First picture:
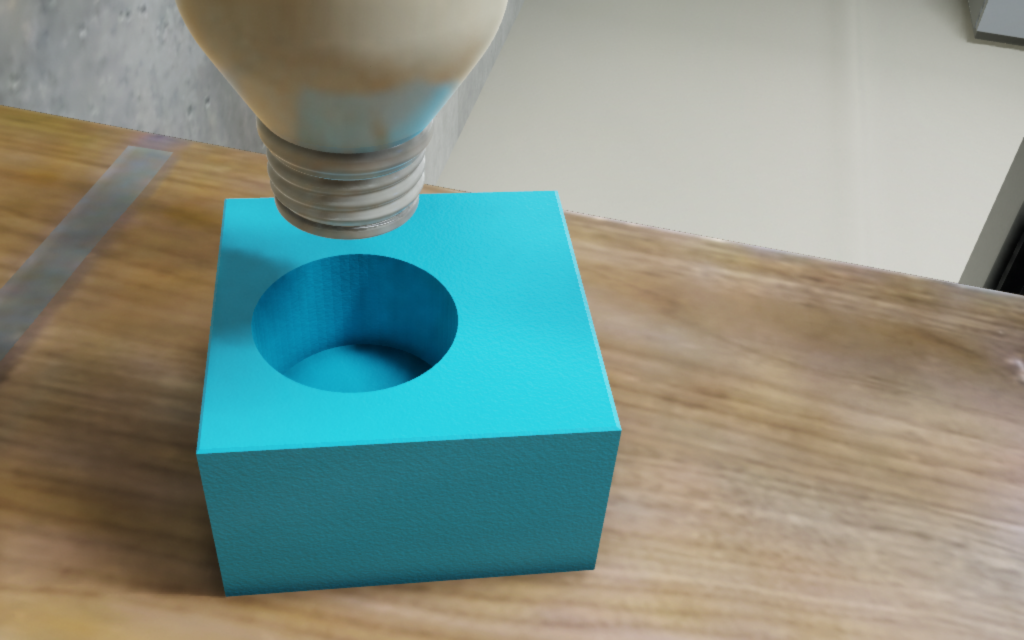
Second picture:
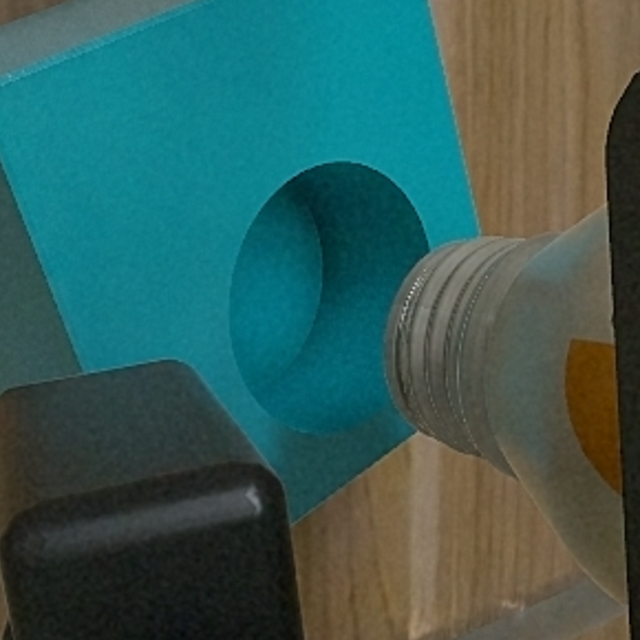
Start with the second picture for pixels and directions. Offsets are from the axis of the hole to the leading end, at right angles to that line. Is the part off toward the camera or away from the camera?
toward the camera

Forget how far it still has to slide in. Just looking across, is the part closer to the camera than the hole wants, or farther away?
closer

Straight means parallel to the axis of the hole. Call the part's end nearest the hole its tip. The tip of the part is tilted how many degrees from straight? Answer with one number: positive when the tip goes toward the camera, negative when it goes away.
-2°

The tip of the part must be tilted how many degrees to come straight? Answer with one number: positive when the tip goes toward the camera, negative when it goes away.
+2°

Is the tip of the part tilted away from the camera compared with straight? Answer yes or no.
yes

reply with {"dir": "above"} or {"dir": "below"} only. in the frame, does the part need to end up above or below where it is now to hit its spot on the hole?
{"dir": "above"}

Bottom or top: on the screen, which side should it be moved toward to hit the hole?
top
